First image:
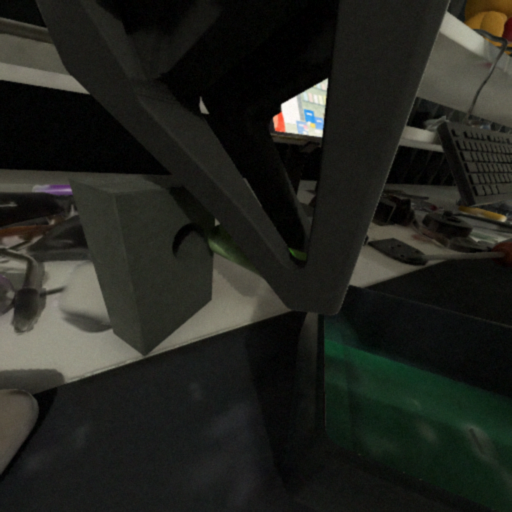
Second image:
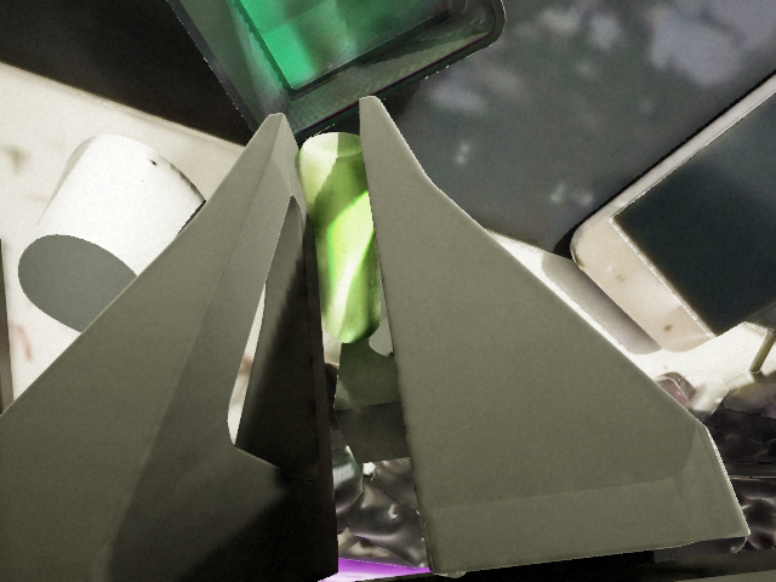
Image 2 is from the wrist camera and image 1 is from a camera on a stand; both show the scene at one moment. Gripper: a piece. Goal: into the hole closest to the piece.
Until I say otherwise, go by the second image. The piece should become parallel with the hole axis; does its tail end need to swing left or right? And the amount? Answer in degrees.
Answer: Left, 12°
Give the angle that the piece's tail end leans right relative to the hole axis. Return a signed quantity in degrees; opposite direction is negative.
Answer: 12
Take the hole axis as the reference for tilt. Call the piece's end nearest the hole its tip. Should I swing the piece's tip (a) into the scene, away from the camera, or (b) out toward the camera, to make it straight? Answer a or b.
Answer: b
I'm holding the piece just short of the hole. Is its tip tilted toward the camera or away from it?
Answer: Away from the camera.
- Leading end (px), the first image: (218, 236)
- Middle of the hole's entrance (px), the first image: (189, 242)
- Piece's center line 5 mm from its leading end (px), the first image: (225, 239)
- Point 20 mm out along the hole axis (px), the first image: (231, 259)
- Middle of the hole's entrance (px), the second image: (401, 334)
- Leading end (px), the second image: (351, 329)
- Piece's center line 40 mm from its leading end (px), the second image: (339, 181)
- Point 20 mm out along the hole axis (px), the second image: (381, 269)
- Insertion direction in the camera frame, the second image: [0.24, 0.77, 0.59]
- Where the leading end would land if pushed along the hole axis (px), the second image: (357, 344)
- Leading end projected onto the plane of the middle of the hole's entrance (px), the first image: (208, 232)
